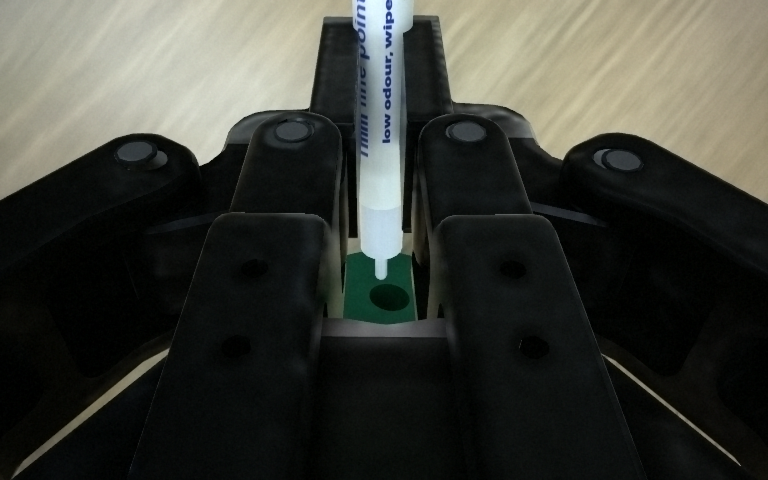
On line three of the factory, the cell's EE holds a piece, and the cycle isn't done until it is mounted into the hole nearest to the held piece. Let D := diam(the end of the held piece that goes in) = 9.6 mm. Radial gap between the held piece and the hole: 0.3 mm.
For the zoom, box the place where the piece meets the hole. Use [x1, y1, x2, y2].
[290, 140, 480, 330]
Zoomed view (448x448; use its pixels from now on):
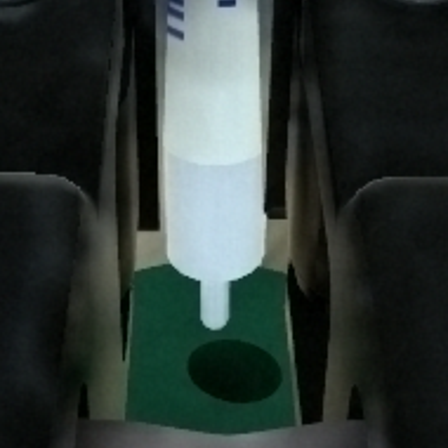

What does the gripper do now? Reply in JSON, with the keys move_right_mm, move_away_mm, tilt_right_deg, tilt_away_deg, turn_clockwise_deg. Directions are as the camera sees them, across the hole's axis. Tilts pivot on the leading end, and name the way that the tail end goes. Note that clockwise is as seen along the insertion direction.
{"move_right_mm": 2.9, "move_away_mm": 2.0, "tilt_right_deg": 7, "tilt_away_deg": 6, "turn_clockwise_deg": 0}

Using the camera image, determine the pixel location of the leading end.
[214, 326]

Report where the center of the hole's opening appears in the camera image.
[234, 370]

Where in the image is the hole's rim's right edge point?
[282, 379]

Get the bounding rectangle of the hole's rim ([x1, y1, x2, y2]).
[187, 339, 282, 403]

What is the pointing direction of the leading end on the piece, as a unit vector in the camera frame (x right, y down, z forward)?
[-0.01, 0.76, 0.65]

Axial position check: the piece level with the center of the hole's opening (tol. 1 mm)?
No

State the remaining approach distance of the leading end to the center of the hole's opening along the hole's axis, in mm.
7.1 mm

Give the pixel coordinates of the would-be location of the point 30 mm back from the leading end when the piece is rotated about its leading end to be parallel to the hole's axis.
[258, 72]
